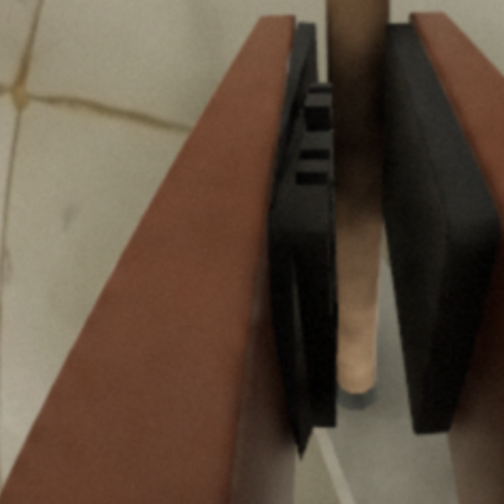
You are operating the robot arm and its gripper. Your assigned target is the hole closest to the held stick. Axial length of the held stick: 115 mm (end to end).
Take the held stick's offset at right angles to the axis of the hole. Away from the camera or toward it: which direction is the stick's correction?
Away from the camera.
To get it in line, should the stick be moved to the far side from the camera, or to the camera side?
To the far side from the camera, 3 mm.
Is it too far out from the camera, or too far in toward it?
Too far in toward the camera, 3 mm.
